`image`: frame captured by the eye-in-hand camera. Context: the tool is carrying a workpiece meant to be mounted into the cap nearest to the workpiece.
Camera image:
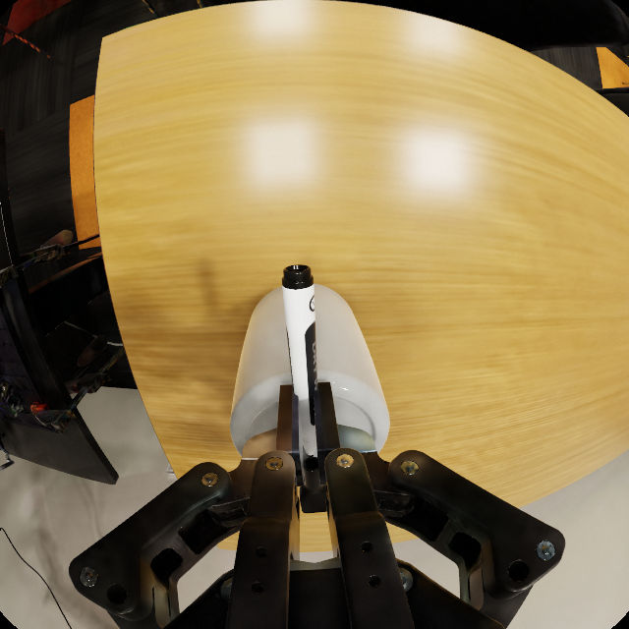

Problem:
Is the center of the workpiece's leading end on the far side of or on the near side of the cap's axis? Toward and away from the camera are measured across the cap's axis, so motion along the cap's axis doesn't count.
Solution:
Far side
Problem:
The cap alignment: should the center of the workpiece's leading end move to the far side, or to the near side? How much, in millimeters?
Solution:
Near side, 2 mm
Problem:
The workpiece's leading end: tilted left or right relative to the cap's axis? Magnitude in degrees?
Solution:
Left, 0.5°
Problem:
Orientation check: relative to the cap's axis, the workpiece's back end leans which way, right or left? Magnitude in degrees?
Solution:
Right, 0.5°
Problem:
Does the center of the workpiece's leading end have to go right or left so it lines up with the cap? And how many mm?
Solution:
0 mm
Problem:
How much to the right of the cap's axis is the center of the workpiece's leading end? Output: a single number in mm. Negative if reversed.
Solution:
0
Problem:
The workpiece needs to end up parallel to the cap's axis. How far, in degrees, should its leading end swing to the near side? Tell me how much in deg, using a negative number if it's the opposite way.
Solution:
2.5
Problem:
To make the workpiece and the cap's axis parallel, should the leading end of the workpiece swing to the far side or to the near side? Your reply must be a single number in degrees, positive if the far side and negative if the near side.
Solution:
-2.5
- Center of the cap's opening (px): [312, 463]
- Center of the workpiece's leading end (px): [310, 457]
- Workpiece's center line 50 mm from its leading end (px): [304, 380]
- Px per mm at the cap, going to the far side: 1.5
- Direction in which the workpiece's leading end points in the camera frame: [0.04, 0.90, 0.44]
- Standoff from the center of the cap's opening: 3 mm
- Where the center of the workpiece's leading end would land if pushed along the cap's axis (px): [311, 460]
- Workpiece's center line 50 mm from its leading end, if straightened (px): [303, 377]
